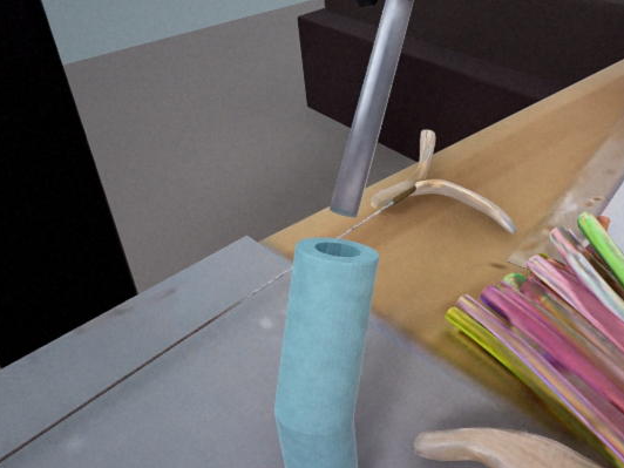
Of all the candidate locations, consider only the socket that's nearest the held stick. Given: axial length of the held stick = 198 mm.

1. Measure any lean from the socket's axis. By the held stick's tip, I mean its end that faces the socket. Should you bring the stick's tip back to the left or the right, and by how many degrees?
The right, 7°
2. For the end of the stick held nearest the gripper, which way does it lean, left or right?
right
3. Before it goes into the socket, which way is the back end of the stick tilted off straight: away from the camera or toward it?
The back end is tilted 23° away from the camera.
